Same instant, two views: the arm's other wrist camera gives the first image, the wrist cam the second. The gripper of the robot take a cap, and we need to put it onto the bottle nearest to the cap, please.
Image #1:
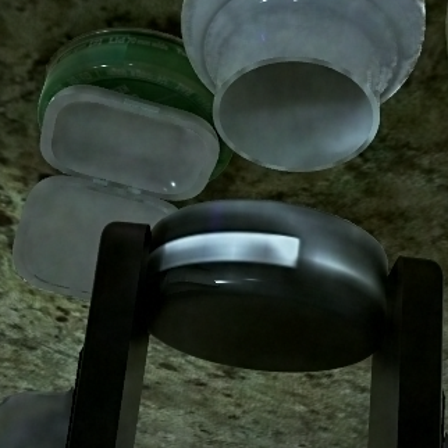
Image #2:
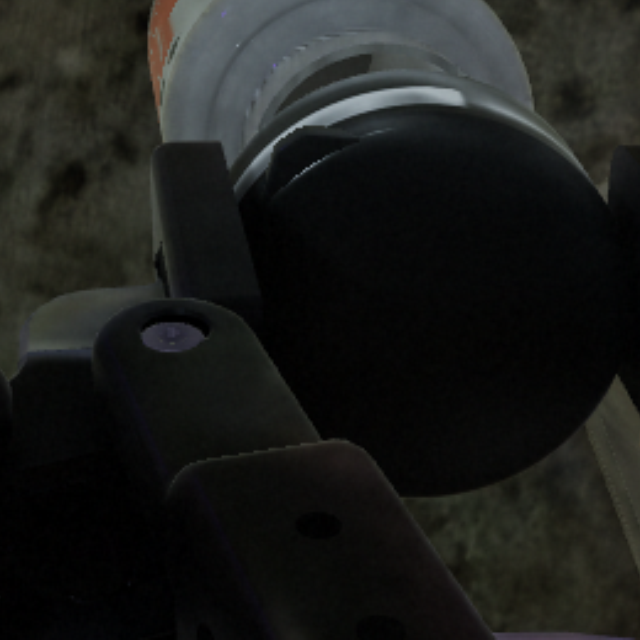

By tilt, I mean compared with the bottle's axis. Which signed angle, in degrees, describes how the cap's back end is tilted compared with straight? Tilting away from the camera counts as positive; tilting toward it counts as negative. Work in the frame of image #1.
+9°

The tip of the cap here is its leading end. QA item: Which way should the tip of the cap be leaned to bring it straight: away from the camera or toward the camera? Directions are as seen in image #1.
The tip should be leaned 9° away from the camera.

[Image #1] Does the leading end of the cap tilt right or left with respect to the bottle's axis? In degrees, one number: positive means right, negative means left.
+2

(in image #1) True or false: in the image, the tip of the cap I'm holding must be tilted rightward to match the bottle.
False
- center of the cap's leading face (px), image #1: (267, 255)
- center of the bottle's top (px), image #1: (295, 118)
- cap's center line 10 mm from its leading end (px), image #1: (260, 310)
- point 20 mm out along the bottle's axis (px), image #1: (289, 202)
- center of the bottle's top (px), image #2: (379, 172)
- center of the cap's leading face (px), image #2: (400, 252)
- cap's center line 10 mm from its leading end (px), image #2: (416, 298)
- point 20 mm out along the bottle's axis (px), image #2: (409, 216)
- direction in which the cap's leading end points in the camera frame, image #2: [0.01, -0.25, 0.97]
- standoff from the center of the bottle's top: 31 mm
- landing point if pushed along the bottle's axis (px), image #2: (354, 178)
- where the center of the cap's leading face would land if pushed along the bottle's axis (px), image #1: (278, 119)
